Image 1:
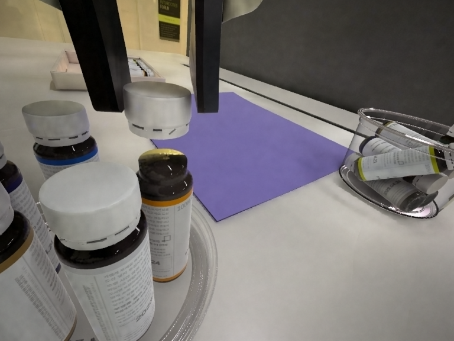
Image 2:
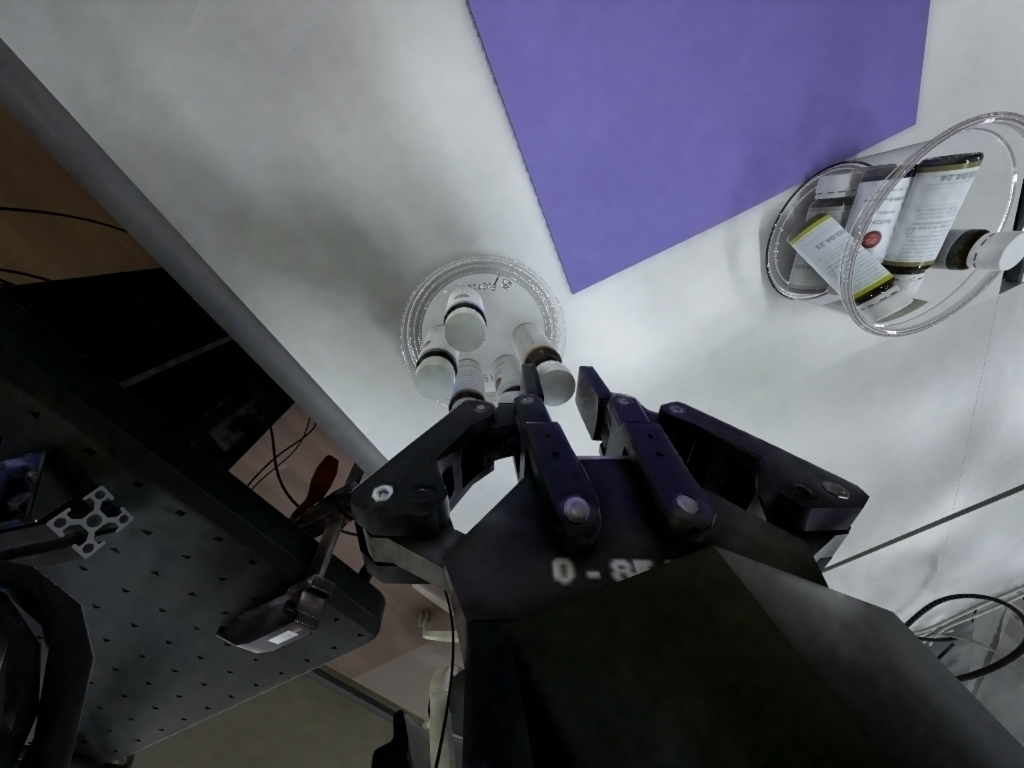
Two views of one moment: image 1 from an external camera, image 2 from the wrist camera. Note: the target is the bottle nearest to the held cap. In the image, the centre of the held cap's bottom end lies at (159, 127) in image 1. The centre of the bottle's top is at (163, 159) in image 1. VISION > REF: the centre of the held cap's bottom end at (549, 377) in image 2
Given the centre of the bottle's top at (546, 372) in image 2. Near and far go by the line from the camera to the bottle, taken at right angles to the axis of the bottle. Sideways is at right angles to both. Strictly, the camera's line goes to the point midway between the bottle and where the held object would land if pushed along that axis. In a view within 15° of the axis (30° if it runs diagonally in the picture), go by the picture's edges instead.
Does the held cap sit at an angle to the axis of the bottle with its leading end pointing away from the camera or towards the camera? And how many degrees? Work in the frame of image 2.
0°
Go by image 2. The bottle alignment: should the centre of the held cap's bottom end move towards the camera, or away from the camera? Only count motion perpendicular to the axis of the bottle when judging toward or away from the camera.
Away
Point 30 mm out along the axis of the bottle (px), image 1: (161, 76)
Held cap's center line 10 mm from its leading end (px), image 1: (158, 99)
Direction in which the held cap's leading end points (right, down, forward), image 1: [-0.14, 0.83, 0.54]
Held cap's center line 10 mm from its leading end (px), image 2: (554, 385)
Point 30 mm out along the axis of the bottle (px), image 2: (559, 395)
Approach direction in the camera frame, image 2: [-0.13, -0.43, 0.90]
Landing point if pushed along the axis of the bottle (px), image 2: (544, 369)
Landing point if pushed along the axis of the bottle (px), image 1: (160, 156)
